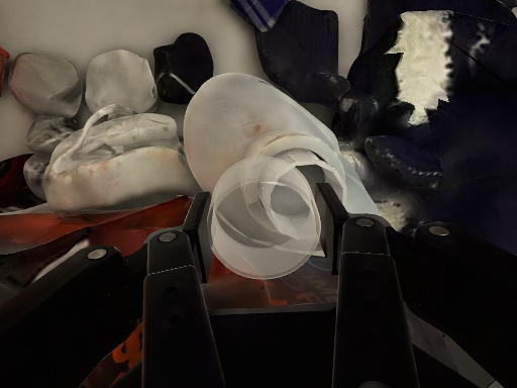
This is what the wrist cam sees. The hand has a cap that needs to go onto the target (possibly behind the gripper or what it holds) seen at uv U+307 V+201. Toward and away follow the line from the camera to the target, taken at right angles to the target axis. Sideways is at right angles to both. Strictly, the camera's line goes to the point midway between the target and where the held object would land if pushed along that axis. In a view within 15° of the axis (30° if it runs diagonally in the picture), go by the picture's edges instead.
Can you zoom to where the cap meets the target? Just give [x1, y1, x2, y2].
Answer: [120, 78, 430, 388]
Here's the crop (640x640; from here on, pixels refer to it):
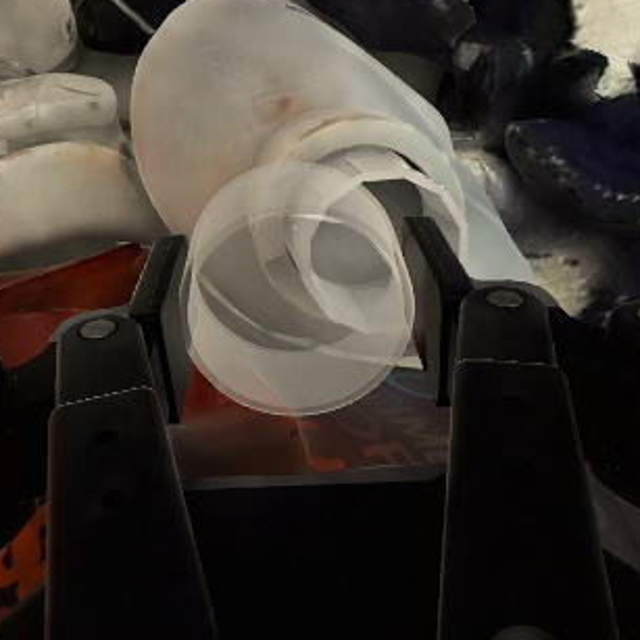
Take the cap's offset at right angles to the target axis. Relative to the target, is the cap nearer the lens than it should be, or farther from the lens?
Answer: Nearer
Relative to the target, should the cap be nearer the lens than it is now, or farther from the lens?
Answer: Farther
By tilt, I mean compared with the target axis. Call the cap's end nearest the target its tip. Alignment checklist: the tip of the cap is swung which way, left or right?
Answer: right
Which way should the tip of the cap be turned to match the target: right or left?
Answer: Left
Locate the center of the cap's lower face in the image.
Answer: [293, 263]
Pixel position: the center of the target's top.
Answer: [386, 254]
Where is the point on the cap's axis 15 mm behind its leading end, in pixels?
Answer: [296, 293]
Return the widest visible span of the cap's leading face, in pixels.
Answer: 208
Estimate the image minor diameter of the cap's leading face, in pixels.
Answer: 192
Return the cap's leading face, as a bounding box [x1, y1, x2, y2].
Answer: [189, 161, 397, 354]
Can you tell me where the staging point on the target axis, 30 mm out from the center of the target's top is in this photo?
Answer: [426, 302]
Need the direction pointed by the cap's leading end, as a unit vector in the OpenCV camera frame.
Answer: [-0.02, -0.37, 0.93]
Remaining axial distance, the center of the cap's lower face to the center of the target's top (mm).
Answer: 5 mm
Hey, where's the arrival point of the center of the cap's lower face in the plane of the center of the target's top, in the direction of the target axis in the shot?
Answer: [291, 256]
